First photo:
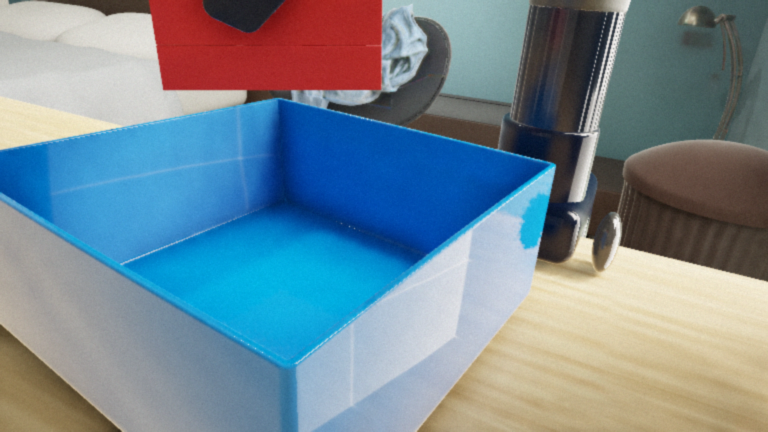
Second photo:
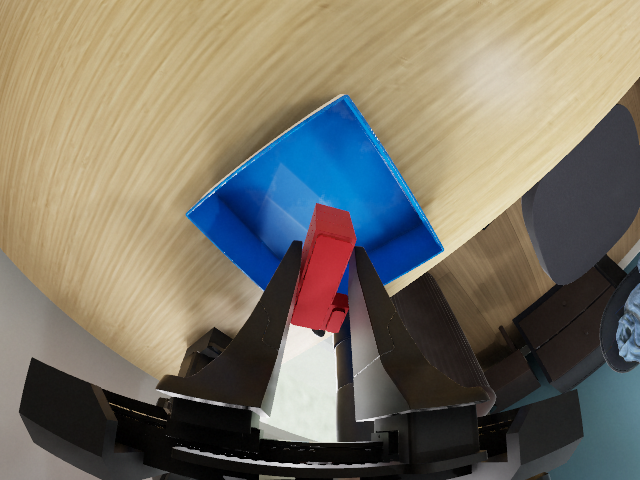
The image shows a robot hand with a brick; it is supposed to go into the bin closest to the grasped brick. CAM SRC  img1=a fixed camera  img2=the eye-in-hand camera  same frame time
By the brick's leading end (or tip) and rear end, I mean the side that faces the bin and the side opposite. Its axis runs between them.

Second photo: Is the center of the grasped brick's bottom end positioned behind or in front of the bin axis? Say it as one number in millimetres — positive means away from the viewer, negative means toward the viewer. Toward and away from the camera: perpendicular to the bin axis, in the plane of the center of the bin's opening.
-0.4
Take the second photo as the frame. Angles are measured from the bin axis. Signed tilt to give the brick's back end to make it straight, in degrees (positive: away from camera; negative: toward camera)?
+3°
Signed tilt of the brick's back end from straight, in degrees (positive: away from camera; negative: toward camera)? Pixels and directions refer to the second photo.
-3°
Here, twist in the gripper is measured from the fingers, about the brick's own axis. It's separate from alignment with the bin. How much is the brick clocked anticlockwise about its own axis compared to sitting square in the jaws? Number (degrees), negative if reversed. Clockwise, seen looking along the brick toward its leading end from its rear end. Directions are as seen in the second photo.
-9
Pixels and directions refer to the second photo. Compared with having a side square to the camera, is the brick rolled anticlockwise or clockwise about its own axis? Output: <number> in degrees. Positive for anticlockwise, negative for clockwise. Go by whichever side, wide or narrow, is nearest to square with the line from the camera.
-16
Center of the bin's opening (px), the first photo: [280, 162]
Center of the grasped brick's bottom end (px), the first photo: [277, 83]
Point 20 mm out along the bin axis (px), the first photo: [278, 81]
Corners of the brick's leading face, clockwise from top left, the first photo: [162, 90], [182, 77], [377, 77], [381, 90]
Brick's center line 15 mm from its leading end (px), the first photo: [272, 15]
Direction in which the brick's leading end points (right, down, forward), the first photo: [-0.01, 0.91, 0.42]
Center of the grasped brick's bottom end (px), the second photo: [318, 251]
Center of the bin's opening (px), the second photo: [319, 232]
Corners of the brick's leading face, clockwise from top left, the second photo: [316, 202], [349, 211], [320, 292], [291, 285]
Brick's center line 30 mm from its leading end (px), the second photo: [318, 287]
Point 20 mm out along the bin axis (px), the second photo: [319, 252]
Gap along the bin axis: 19.7 mm
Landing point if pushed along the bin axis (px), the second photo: [318, 232]
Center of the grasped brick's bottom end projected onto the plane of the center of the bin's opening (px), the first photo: [278, 163]
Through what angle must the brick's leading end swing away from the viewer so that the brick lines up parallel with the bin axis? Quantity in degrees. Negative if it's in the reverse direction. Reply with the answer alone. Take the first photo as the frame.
0
